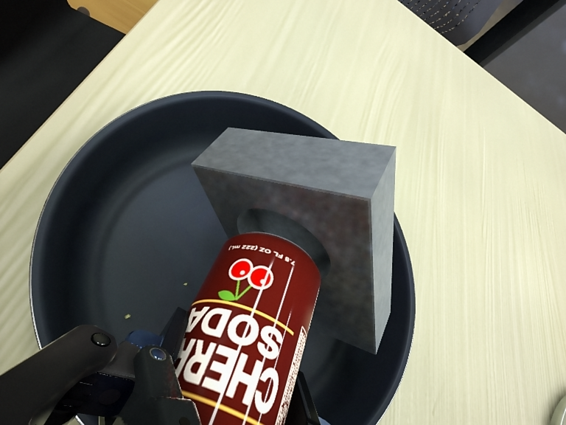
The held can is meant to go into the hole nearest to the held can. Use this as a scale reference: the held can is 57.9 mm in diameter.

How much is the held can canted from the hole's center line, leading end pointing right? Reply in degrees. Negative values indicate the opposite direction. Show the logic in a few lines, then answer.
Leading end at (272, 260)
50 mm back along its center line: (239, 346)
If it were straight, that would be at (222, 340)
The difference has a component of 17.5 px right
At about 2.11 px/mm, that's 17.5 / 2.11 = 8.3 mm
Its tail end leans asin(8.3 / 50) = 10° that way, so its leading end points left
So: -10
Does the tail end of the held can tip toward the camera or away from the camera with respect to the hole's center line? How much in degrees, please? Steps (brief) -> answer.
If it were straight, the held can would be seen about 64° from end-on
It's seen about 58° from end-on
Its tail end leans 64 - 58 = 6° toward the camera, so its leading end points away from the camera
So: toward, 6°
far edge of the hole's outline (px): (269, 265)
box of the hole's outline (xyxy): [237, 208, 330, 280]
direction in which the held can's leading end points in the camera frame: [0.29, -0.71, 0.64]
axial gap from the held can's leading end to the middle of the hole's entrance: 9.2 mm
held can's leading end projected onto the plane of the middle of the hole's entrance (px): (280, 248)
